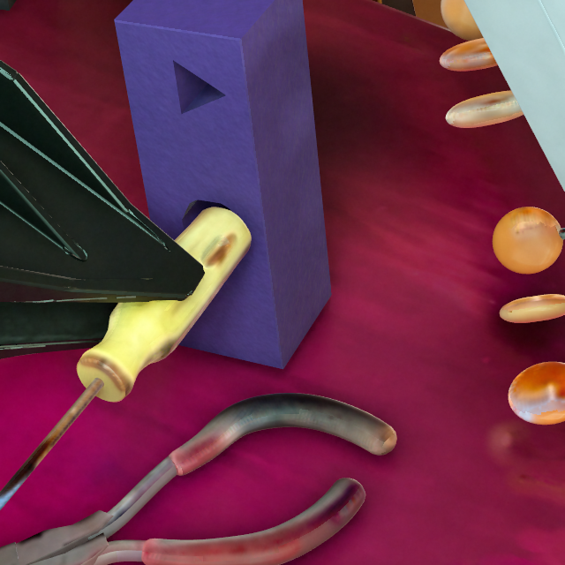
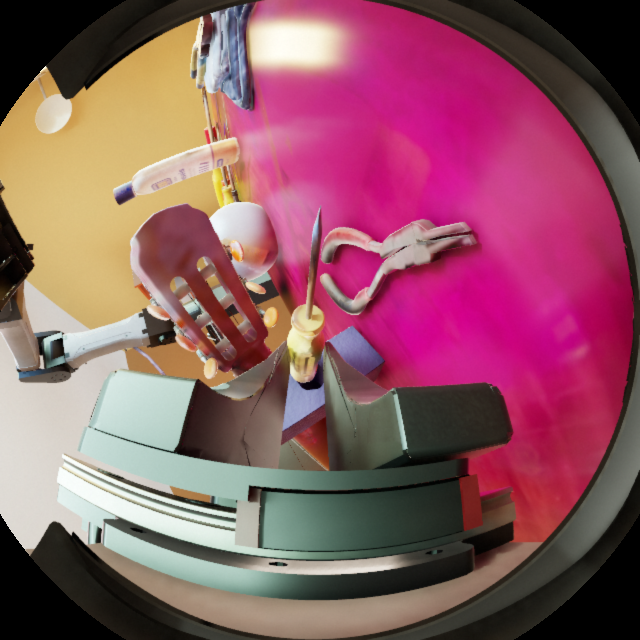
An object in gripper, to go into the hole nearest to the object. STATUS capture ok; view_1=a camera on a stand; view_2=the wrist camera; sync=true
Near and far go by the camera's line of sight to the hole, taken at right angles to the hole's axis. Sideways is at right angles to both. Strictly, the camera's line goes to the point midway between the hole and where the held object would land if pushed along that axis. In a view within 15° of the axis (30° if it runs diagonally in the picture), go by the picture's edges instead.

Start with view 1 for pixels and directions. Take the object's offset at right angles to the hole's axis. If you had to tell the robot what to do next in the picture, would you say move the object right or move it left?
I'd say move it left.
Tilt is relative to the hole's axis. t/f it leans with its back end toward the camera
false
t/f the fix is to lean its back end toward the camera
true
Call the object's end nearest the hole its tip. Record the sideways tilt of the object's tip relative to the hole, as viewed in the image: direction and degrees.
Right, 2°
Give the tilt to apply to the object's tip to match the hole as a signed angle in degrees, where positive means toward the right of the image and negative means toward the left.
-2°
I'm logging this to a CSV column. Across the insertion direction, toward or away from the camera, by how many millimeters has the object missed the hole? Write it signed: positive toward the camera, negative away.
5
